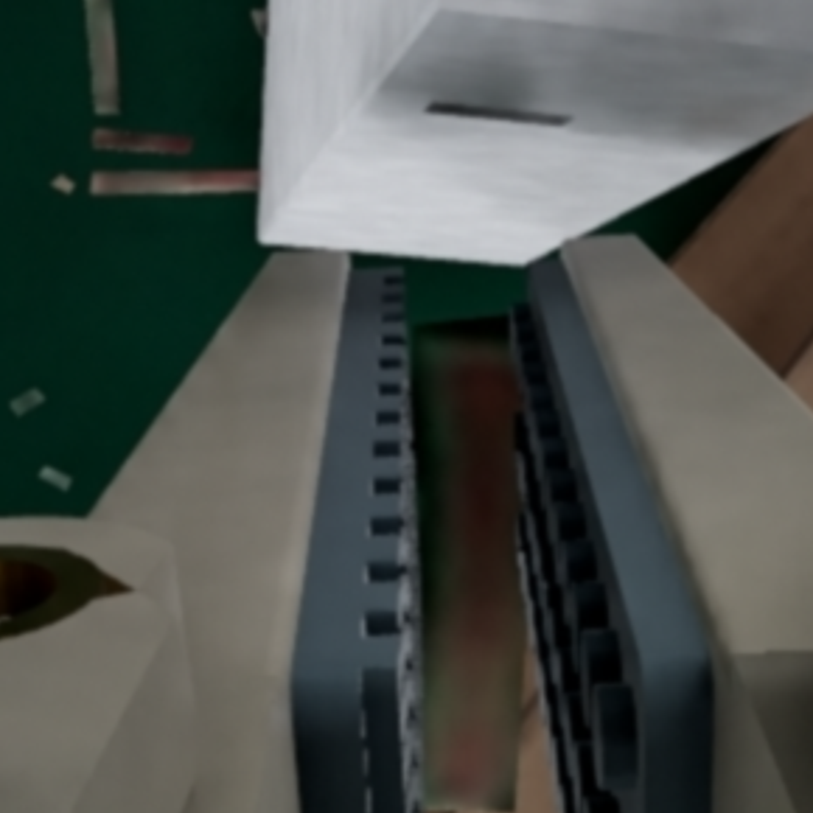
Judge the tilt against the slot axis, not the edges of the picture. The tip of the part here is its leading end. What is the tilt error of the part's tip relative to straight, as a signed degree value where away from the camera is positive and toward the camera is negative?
+6°
